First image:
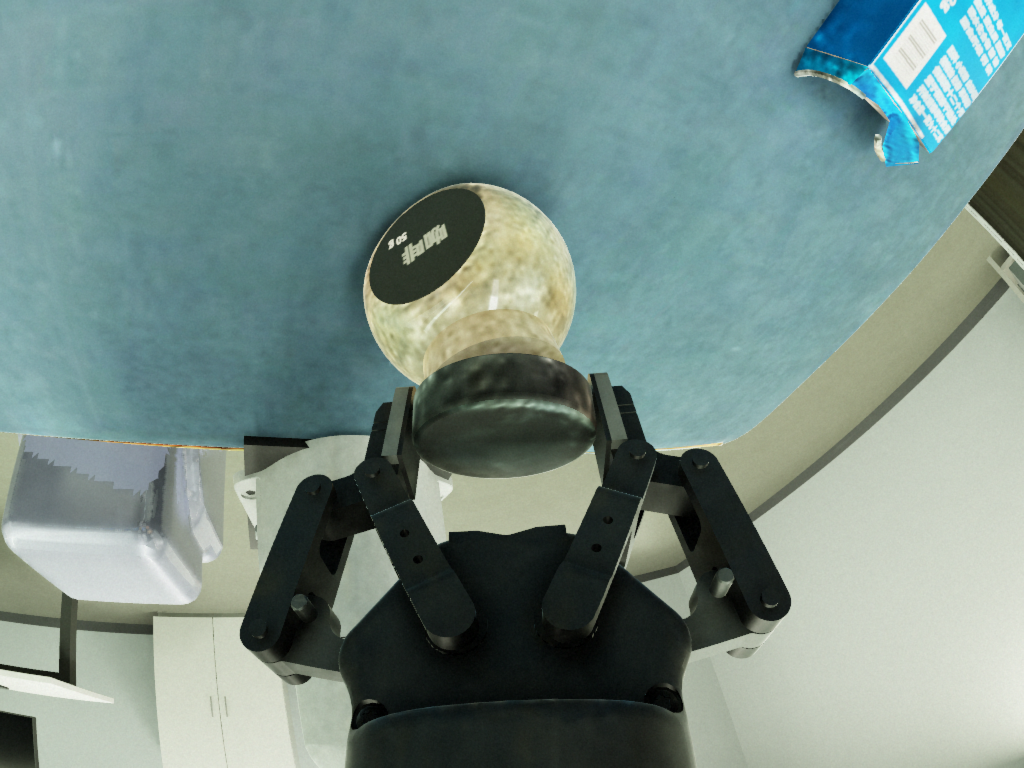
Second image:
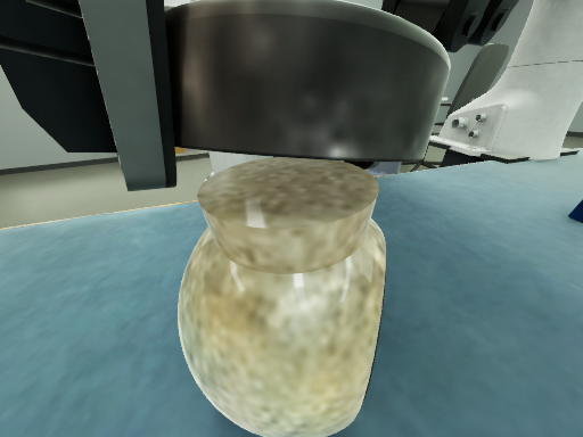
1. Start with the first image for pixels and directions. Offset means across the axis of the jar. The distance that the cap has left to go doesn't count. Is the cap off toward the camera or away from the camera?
toward the camera
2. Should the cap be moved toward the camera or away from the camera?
away from the camera
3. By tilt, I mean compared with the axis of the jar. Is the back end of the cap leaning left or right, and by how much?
Left, 11.4°
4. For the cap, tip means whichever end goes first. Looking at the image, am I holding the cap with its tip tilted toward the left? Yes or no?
No
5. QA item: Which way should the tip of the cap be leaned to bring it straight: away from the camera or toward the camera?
The tip should be leaned 3.1° away from the camera.
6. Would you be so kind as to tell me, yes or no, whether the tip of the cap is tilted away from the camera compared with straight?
No
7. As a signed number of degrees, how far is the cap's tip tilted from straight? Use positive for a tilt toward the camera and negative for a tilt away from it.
+3.1°
